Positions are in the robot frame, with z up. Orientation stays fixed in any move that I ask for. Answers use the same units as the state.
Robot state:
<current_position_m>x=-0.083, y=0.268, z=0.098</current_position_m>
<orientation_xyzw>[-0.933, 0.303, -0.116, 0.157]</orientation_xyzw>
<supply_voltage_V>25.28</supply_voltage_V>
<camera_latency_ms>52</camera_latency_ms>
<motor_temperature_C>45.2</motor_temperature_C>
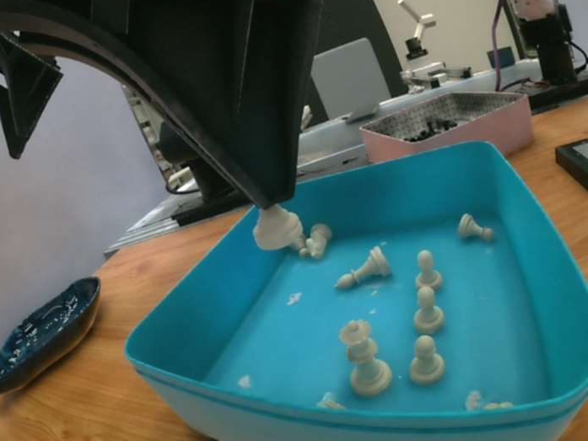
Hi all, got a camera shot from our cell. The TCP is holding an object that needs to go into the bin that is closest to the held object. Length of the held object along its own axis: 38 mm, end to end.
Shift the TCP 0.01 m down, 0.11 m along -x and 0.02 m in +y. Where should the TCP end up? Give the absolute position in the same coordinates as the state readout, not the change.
x=-0.193, y=0.288, z=0.088
